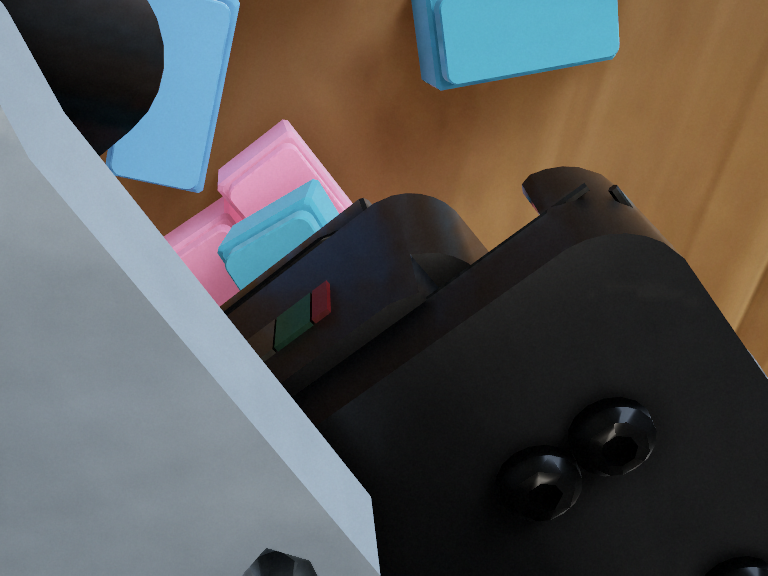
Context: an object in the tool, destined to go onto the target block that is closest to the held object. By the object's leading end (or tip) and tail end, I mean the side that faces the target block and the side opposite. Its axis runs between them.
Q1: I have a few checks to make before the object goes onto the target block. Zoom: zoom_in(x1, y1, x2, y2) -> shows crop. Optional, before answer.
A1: zoom_in(80, 100, 450, 470)
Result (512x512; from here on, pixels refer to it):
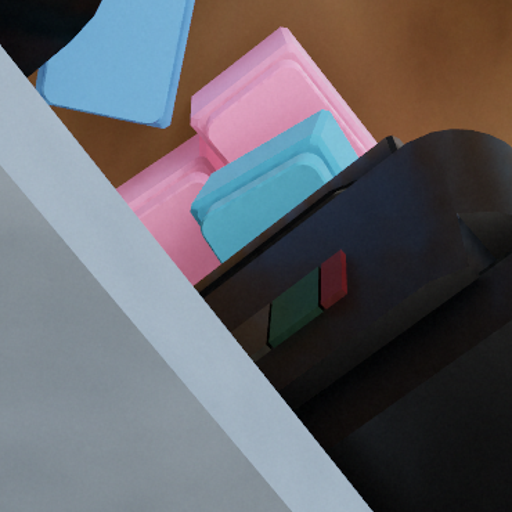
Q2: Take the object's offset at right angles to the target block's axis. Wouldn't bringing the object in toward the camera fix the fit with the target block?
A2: Yes
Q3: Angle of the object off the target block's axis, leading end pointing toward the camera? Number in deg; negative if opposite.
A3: -4
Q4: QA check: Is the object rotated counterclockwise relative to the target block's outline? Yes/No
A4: No
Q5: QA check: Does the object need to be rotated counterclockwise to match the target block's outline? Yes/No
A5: Yes
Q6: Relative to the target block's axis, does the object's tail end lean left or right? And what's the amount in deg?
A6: left, 10 degrees
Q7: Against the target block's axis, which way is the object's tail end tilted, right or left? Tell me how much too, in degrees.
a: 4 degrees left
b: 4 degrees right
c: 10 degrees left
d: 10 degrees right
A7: c
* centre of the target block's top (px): [322, 189]
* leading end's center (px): [341, 257]
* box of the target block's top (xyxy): [197, 57, 439, 310]
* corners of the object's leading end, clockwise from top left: [207, 175], [327, 105], [469, 335], [354, 397]
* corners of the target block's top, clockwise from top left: [197, 130], [292, 57], [439, 243], [350, 310]
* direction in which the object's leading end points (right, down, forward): [0.01, -0.33, 0.94]
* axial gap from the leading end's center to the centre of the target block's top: 13.3 mm
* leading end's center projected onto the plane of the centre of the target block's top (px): [331, 228]
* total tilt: 10 degrees
